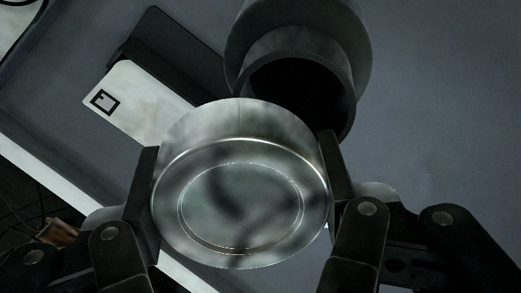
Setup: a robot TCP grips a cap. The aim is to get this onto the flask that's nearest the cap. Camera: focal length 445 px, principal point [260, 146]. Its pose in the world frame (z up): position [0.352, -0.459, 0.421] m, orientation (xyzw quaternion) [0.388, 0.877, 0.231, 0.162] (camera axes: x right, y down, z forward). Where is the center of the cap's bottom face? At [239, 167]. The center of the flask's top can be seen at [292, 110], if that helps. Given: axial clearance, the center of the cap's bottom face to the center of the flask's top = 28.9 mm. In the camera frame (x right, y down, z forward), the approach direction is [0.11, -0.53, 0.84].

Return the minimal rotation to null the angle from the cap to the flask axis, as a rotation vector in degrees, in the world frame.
[9, 3, 0]
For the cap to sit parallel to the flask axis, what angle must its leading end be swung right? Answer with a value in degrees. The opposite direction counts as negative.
9.4
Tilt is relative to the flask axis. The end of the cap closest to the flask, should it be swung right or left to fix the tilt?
It should be swung right.
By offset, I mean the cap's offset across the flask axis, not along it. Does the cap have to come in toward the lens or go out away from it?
in
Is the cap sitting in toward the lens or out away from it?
out
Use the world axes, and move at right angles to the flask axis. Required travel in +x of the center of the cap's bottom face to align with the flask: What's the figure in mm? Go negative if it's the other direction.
-18
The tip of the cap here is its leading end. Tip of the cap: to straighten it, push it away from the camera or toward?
Away
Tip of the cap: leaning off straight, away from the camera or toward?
Toward
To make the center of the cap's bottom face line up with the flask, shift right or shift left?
right
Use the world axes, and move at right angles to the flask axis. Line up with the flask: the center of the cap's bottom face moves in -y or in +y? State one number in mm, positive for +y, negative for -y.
7
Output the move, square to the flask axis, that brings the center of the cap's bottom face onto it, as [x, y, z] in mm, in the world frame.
[-17.8, 7.2, 0.0]
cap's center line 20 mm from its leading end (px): [240, 206]
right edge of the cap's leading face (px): [318, 173]
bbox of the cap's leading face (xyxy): [157, 96, 320, 225]
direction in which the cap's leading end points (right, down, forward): [-0.05, -0.58, 0.81]
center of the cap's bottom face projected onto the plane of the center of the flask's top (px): [250, 127]
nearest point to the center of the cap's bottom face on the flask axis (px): [289, 149]
